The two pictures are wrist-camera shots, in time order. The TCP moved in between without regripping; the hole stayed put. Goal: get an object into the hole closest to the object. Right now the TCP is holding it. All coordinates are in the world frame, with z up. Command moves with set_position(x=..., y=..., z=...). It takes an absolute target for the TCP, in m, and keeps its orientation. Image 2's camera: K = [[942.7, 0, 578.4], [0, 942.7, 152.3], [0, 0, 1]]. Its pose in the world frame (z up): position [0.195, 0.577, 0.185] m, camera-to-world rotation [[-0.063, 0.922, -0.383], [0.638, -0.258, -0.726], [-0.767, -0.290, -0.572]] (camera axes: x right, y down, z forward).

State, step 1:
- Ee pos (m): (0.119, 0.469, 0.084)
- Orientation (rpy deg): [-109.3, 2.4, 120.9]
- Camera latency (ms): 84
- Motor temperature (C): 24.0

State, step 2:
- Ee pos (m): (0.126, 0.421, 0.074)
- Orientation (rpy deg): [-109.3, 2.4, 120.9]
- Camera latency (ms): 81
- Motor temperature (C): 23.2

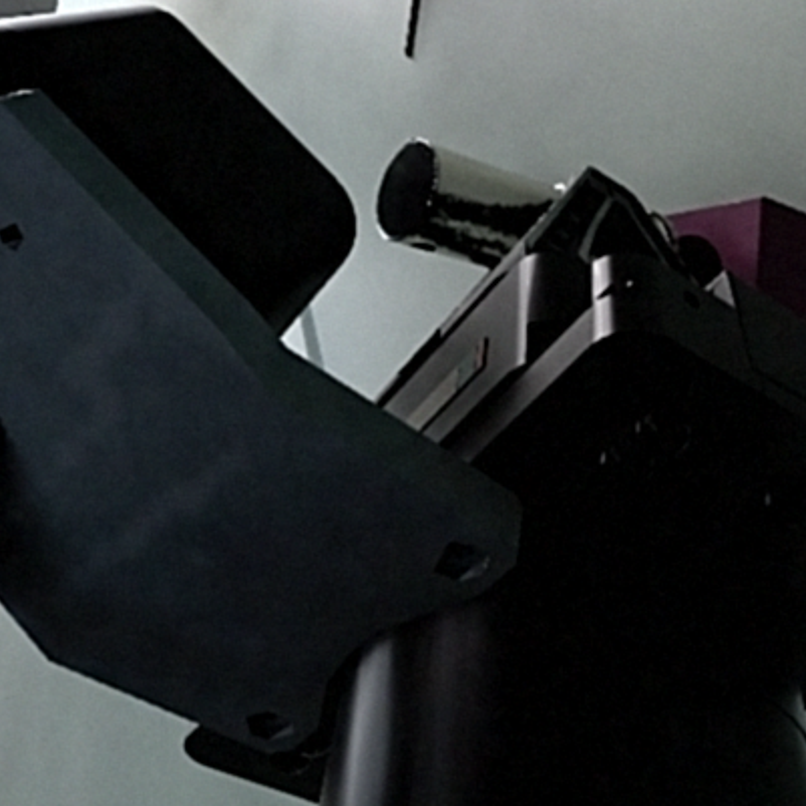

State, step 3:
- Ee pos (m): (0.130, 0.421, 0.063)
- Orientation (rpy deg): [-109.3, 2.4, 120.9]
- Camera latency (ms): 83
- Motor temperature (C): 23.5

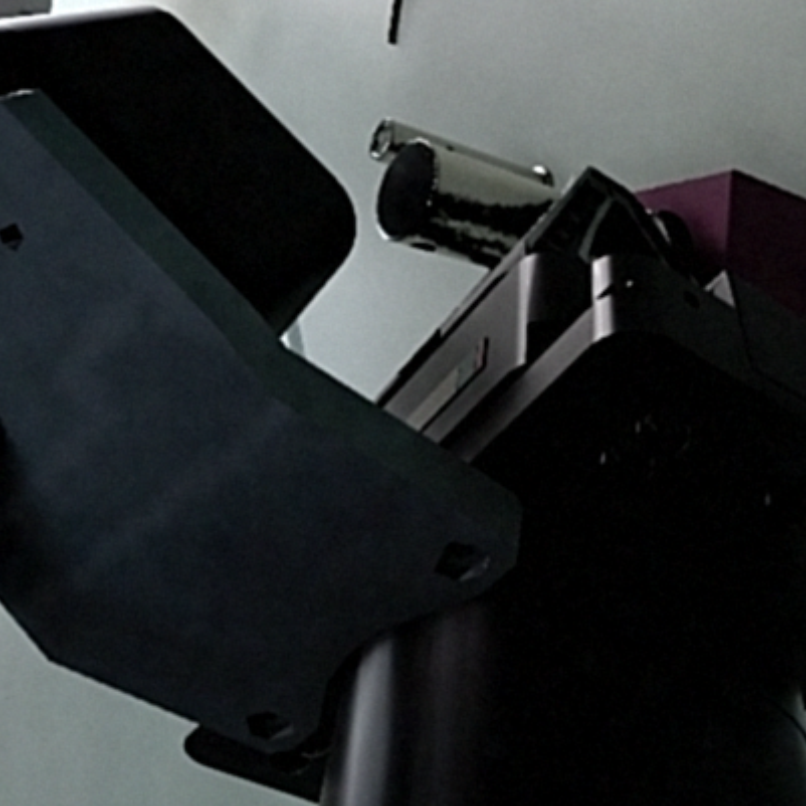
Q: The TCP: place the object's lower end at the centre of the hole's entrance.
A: set_position(x=0.129, y=0.421, z=0.059)
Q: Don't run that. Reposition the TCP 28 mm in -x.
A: set_position(x=0.102, y=0.421, z=0.063)
